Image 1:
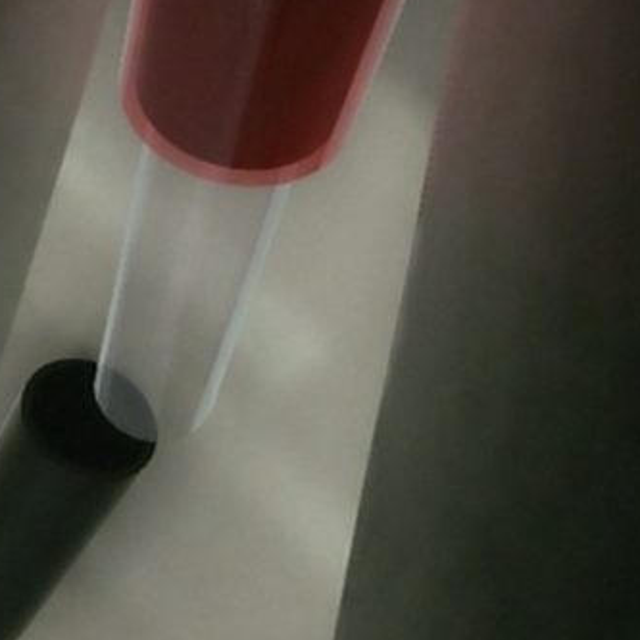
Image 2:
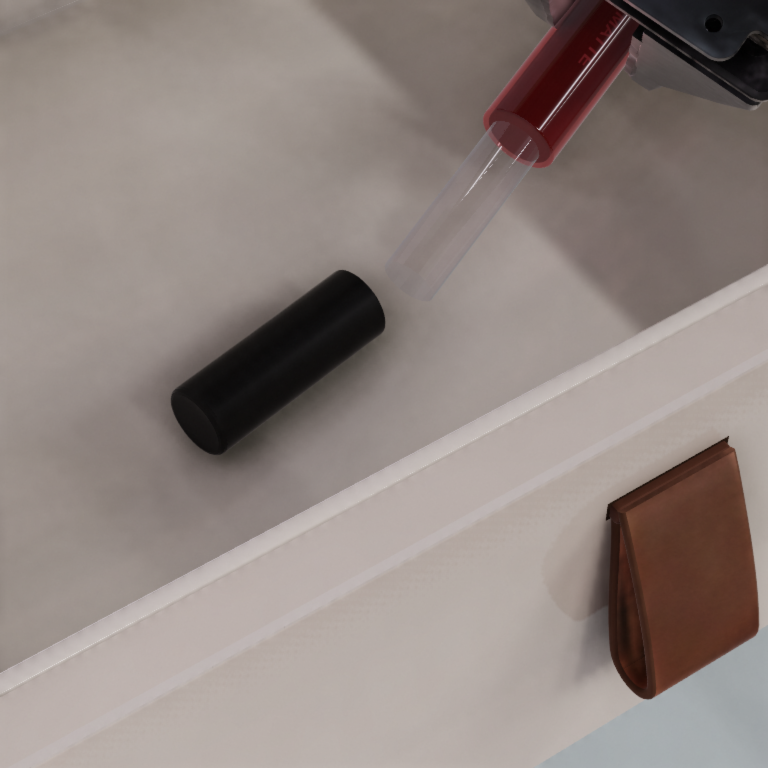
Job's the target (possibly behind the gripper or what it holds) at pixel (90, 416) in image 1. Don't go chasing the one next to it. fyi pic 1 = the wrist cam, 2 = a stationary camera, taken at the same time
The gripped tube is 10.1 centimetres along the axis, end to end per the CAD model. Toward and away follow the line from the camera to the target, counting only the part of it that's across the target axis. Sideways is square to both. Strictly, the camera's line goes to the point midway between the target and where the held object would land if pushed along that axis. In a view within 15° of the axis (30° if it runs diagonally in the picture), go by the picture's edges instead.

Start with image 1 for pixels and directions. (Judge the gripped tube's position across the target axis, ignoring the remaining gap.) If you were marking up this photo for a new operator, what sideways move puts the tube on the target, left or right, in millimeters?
Left, 3.3 mm
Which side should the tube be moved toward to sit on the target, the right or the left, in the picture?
left
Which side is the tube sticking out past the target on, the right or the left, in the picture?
right
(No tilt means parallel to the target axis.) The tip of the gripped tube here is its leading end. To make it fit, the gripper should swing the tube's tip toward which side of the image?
Left
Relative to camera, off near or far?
Near
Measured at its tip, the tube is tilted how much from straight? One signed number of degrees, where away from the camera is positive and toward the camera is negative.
+12°
